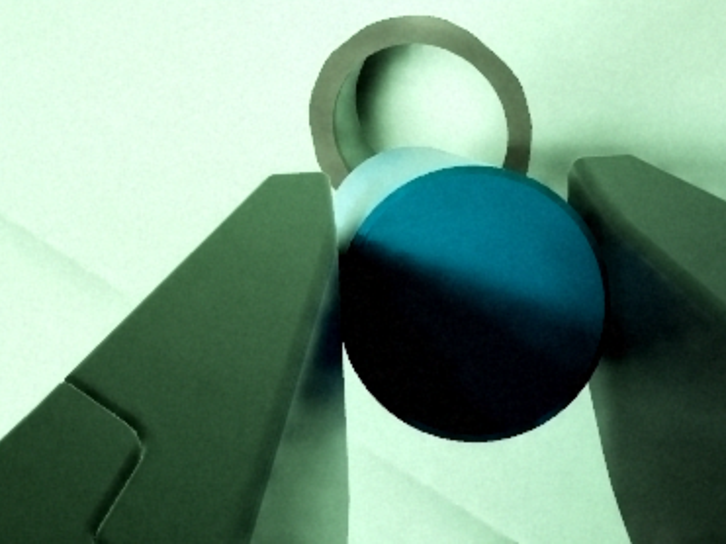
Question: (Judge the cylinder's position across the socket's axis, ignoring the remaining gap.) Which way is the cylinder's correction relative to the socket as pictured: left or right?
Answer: Left
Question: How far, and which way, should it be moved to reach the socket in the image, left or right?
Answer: 2.8 mm left
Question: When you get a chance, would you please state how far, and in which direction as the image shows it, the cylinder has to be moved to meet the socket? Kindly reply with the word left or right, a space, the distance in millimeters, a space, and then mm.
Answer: left 2.8 mm
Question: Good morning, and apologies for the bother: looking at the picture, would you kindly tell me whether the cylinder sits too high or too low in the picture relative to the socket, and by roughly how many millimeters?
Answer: Too low, by 5.5 mm
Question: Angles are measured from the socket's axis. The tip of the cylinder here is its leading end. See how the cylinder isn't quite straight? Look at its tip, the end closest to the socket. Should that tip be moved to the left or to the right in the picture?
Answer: Right
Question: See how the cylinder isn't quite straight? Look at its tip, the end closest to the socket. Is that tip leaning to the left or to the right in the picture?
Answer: Left
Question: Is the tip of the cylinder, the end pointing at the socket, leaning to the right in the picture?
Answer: No
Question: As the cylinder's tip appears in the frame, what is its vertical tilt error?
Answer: Tip tilted down
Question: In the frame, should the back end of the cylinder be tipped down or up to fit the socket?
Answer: down
